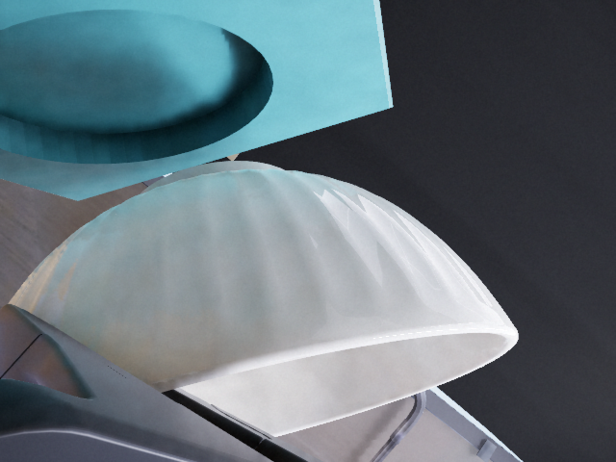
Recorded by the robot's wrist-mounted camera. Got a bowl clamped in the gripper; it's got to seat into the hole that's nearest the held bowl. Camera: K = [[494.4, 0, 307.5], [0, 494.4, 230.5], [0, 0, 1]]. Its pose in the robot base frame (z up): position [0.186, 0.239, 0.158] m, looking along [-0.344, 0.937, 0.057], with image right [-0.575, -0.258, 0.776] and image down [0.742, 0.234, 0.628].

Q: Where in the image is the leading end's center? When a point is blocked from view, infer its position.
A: (219, 212)

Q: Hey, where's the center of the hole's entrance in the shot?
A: (126, 107)

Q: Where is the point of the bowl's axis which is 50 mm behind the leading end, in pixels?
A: (248, 365)

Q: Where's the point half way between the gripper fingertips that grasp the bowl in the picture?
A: (25, 334)

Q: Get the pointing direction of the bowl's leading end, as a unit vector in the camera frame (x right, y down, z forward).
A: [-0.24, -0.87, 0.42]

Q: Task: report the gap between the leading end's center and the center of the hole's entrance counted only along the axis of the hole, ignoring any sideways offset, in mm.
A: 24.9 mm

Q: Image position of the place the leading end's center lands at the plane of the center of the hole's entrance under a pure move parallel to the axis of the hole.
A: (205, 141)

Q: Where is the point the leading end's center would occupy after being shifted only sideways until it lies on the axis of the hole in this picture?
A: (141, 196)

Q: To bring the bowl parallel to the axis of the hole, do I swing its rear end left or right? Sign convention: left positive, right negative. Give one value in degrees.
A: -1

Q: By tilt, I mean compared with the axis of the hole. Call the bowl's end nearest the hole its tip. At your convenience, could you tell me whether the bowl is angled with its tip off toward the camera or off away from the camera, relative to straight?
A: Away

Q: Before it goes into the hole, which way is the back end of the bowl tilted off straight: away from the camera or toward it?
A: The back end is tilted 15° toward the camera.

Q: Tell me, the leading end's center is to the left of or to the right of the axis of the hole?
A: Right

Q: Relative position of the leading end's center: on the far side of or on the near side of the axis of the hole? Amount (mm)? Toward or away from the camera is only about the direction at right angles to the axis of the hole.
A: Far side, 29.8 mm

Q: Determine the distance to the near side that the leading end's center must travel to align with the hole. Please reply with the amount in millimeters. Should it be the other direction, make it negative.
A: +29.8

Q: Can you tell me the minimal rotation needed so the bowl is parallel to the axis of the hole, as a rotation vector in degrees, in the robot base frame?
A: [-11, -2, 10]

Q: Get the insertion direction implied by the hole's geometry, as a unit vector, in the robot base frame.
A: [-0.65, 0.00, -0.76]

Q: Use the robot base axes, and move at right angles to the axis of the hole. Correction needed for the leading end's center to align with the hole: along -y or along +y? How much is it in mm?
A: -y, 28.2 mm

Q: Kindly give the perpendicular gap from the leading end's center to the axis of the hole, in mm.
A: 36.2 mm
